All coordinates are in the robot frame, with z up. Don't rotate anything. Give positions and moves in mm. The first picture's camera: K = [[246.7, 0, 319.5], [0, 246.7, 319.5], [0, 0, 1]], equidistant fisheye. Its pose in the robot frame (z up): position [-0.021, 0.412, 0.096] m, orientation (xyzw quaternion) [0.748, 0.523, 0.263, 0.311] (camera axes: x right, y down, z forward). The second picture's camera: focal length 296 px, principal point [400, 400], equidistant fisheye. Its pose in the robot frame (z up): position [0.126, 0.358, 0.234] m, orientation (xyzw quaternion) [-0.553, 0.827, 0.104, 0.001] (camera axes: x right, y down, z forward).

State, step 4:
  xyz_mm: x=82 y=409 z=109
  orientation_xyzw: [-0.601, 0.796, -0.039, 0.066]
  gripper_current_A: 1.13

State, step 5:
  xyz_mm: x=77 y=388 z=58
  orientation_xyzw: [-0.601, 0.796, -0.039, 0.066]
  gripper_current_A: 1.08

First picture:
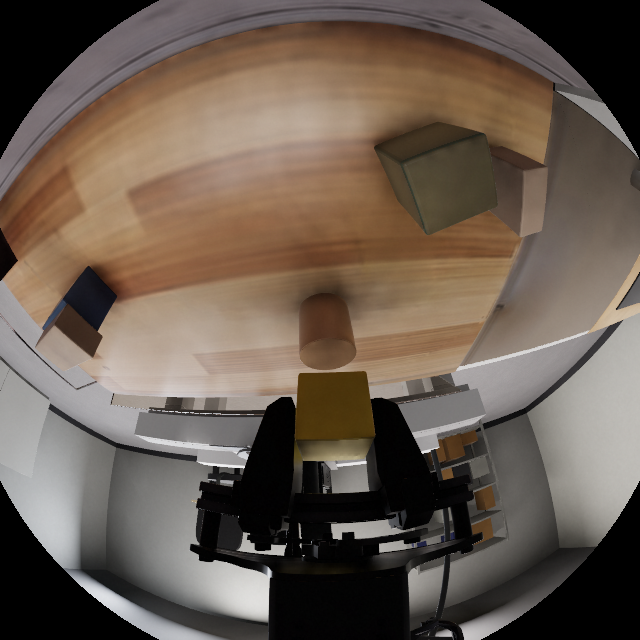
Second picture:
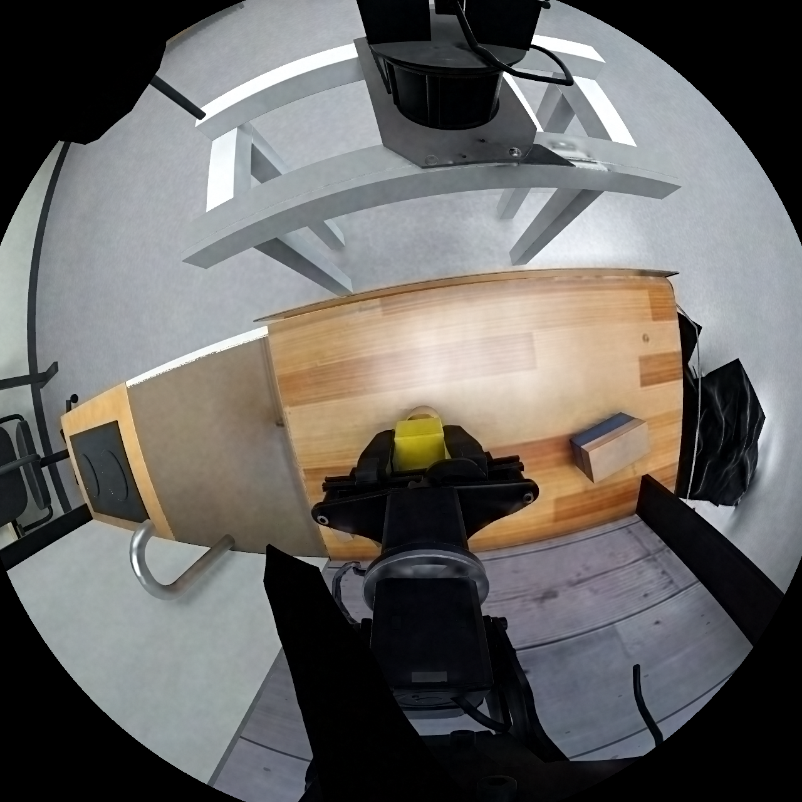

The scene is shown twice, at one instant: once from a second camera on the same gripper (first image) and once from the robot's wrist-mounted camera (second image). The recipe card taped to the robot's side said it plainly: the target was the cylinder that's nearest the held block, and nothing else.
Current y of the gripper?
388
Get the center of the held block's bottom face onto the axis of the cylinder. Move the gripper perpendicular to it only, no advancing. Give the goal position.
x=77 y=388 z=58
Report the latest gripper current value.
1.08 A
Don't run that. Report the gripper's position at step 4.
x=82 y=409 z=109
